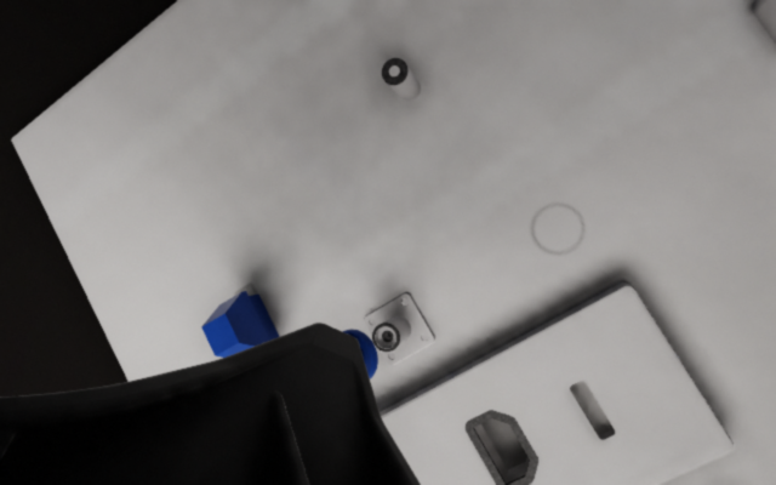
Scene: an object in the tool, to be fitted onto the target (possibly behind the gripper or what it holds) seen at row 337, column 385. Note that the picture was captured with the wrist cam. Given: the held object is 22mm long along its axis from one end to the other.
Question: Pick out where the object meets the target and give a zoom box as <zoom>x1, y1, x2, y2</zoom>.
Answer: <zoom>330, 270, 460, 400</zoom>
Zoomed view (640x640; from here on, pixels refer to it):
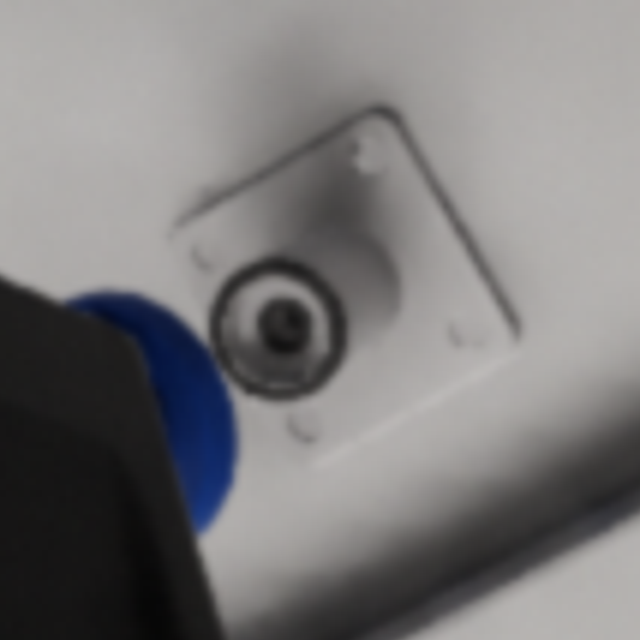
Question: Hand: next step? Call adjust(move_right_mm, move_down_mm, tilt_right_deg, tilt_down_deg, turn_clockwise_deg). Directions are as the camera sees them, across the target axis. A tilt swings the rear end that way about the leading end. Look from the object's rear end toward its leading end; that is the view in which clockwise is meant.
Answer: adjust(4.6, -2.7, 15, -3, 0)
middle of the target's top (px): [275, 332]
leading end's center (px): [127, 422]
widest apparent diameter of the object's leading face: 274 px
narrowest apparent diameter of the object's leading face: 217 px
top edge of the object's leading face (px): [123, 288]
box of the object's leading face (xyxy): [18, 288, 242, 556]
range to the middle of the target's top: 15.7 cm
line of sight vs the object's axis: 37 deg
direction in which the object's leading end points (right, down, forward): [0.50, -0.06, 0.86]
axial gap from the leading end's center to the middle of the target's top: 13.5 mm
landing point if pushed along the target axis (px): [200, 374]
